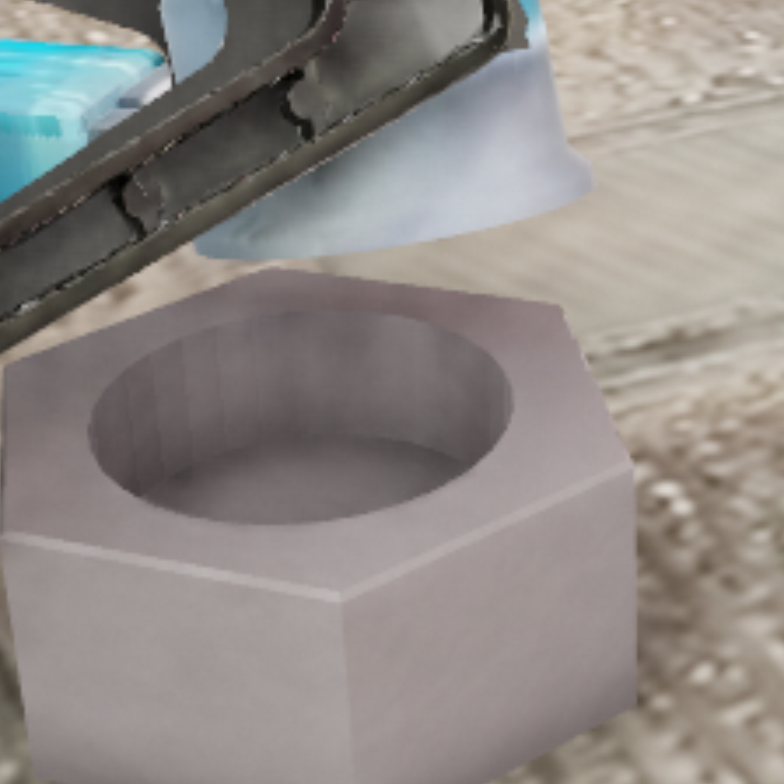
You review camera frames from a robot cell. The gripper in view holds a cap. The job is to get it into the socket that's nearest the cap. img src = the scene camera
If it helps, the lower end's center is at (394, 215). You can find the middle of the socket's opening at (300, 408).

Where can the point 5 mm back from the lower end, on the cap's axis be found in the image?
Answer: (384, 154)
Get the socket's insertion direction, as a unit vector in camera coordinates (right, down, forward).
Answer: [0.07, 0.89, 0.46]
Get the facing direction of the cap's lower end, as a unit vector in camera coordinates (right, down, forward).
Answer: [0.16, 0.97, 0.19]
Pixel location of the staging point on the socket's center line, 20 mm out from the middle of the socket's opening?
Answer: (282, 182)
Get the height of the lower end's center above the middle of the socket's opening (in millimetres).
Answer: 14
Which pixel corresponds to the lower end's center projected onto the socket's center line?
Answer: (288, 257)
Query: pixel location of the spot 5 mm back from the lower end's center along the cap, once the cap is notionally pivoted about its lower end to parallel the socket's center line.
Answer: (390, 158)
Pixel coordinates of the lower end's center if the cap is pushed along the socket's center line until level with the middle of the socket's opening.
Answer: (402, 363)
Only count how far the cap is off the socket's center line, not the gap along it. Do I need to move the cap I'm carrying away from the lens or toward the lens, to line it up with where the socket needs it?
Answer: I need to move it toward the lens.
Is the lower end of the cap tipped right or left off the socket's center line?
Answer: Right
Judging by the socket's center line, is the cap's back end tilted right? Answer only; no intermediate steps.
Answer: No
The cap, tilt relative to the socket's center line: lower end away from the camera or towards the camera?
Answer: Towards
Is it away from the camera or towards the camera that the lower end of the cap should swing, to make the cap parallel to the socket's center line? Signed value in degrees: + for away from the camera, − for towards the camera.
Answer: 16
